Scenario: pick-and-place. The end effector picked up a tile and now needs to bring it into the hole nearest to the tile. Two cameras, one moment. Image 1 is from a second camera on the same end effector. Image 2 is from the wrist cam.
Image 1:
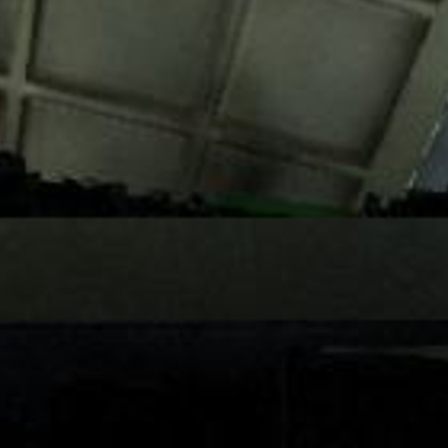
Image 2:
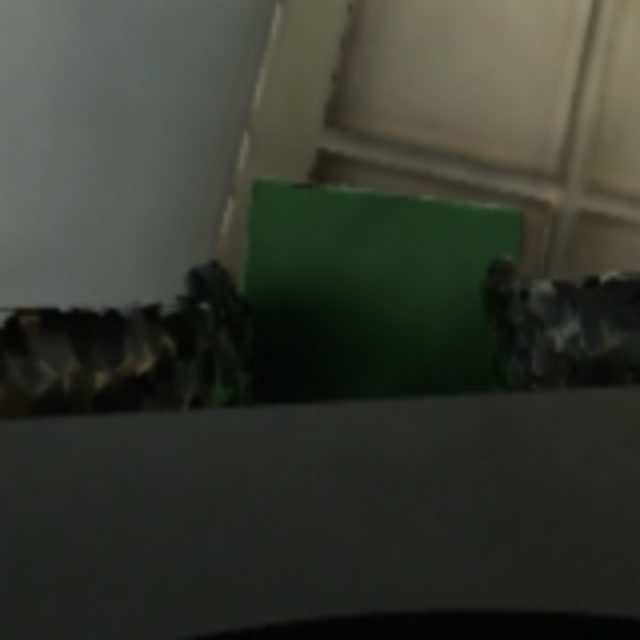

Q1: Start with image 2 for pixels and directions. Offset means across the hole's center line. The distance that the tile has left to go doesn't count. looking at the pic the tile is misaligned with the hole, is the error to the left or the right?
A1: to the left

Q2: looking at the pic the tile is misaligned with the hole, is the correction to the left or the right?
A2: to the right

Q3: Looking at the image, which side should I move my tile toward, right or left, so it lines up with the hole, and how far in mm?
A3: Right, 3.5 mm

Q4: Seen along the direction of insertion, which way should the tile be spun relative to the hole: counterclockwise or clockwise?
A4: It should be spun clockwise.

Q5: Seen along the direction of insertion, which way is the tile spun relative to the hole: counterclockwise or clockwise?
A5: It's spun counterclockwise.

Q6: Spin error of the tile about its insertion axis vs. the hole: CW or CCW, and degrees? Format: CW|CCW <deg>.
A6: CCW 6

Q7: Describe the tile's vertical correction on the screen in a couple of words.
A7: Move it up

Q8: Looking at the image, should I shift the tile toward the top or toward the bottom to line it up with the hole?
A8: Shift it toward the top of the image.
